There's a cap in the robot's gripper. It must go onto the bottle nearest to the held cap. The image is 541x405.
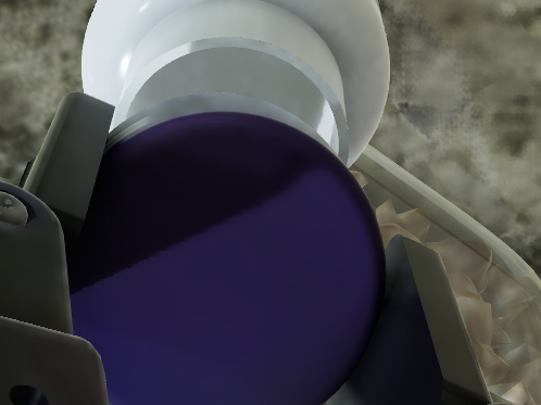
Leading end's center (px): [211, 243]
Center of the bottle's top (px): [230, 145]
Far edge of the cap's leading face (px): [204, 392]
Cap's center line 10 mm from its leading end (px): [217, 269]
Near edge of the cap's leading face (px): [219, 91]
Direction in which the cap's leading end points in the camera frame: [-0.08, -0.07, 0.99]
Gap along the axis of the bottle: 17.0 mm
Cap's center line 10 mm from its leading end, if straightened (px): [207, 290]
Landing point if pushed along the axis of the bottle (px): [217, 175]
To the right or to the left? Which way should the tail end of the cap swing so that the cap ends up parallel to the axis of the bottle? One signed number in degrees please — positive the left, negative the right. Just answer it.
6
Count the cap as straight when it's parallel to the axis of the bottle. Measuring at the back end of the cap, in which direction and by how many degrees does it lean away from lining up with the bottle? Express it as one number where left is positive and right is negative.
-6°
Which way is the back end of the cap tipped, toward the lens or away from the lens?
Toward the lens
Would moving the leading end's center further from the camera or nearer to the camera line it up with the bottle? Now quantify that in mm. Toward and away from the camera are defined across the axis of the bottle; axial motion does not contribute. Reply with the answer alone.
5.0 mm nearer
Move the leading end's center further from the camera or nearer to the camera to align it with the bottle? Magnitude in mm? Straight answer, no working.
5.0 mm nearer
